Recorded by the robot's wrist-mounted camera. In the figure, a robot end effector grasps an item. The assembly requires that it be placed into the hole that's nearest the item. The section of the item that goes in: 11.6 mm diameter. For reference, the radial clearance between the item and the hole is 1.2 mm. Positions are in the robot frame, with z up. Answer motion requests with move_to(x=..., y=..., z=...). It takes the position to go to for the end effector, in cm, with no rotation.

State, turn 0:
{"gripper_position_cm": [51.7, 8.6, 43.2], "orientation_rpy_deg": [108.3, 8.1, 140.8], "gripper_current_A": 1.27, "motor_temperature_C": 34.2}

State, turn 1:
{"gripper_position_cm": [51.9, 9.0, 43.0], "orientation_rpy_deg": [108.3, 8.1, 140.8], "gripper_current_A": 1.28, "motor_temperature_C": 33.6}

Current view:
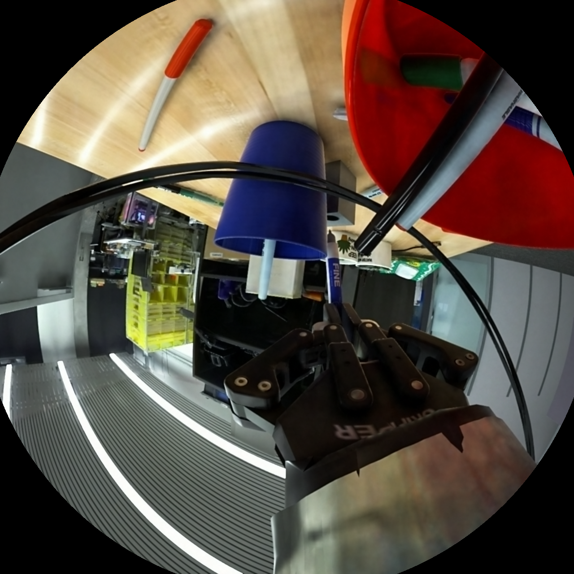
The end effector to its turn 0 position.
move_to(x=51.7, y=8.6, z=43.2)
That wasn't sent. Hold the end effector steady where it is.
move_to(x=51.9, y=9.0, z=43.0)
